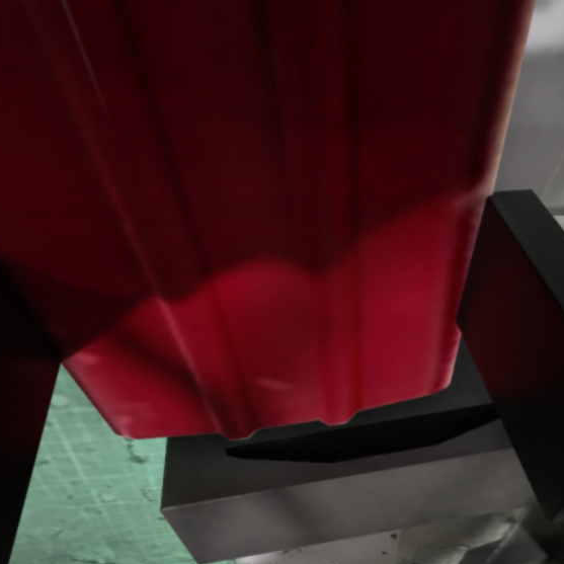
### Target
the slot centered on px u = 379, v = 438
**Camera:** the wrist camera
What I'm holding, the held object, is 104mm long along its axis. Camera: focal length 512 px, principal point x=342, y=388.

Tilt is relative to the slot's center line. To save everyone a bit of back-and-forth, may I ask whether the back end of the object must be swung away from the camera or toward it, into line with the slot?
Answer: Away

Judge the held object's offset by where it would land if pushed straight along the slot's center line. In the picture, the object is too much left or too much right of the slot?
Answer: Too much left

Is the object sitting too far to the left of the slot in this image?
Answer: Yes

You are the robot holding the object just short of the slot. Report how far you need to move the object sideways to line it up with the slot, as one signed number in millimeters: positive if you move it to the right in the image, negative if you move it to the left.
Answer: +17.3 mm

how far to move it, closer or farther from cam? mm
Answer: farther, 2.1 mm

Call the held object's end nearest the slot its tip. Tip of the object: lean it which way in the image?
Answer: Right

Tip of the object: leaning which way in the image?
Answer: Left
